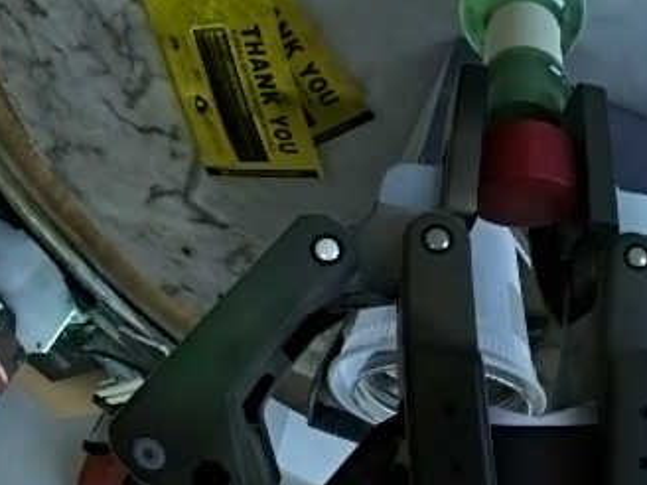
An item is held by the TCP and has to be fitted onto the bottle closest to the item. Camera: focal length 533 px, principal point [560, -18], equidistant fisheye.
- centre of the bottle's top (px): [523, 132]
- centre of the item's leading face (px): [522, 149]
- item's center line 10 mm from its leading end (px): [522, 186]
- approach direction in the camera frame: [-0.07, -0.30, 0.95]
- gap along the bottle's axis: 6.9 mm
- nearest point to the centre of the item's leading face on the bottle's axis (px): [523, 148]
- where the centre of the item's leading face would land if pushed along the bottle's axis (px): [522, 133]

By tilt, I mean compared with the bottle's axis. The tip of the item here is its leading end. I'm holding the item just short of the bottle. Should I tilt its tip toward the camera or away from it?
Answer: Away from the camera.

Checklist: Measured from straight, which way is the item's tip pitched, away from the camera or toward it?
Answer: The tip is pitched 19° toward the camera.

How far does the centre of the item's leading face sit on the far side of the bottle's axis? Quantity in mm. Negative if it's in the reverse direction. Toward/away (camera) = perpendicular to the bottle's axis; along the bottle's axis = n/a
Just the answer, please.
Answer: 0.3

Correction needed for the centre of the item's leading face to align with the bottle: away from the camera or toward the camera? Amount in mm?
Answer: 0.3 mm toward
